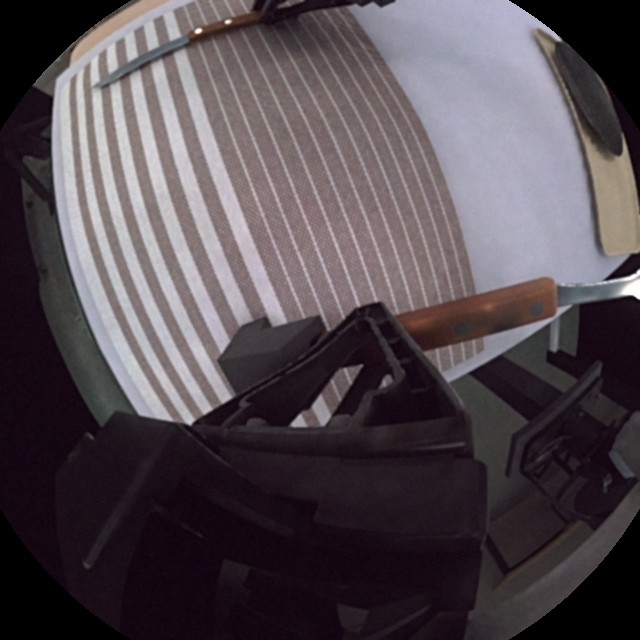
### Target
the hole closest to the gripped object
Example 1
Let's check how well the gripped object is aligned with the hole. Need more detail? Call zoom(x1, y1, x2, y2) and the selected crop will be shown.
zoom(270, 250, 460, 440)
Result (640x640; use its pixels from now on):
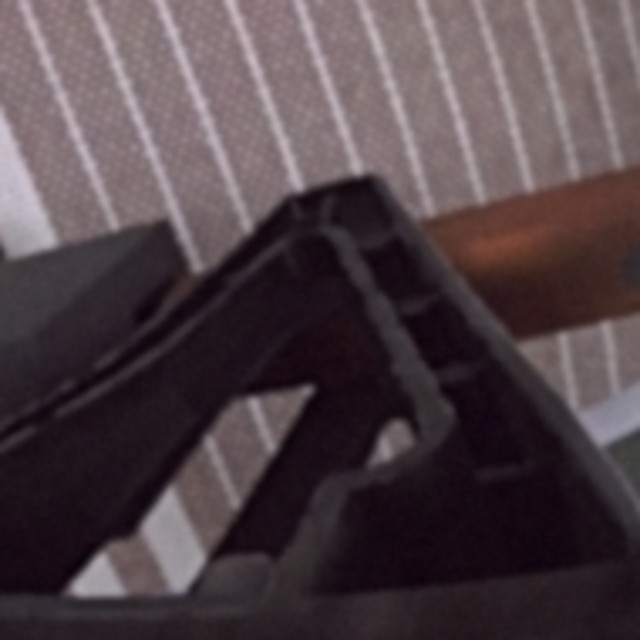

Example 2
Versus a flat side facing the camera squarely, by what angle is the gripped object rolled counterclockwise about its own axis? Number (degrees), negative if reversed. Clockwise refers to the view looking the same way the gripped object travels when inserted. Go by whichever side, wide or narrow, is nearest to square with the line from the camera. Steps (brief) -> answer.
Across its leading end, its midline runs from (159, 301) to (208, 380)
Square to the camera, that would run from (175, 289) to (194, 394)
So it's rolled about 35° counterclockwise
Answer: 35

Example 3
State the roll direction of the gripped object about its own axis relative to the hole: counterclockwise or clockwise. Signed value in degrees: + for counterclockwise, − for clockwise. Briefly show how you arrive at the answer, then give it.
Across its leading end, its midline runs from (159, 301) to (208, 380)
Matched to the hole, that would run from (163, 295) to (205, 386)
So it's rolled about 12° counterclockwise
Answer: 12

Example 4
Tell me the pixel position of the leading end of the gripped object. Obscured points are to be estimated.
(184, 341)

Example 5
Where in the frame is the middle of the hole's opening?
(175, 343)

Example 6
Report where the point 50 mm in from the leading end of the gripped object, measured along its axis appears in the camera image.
(568, 262)

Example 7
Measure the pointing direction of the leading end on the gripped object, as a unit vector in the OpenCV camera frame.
[-0.81, 0.22, 0.54]

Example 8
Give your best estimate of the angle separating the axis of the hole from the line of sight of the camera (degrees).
56°

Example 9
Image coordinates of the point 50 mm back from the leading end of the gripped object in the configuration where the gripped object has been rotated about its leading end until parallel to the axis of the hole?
(569, 270)

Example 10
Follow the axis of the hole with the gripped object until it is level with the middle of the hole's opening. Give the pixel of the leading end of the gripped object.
(168, 344)
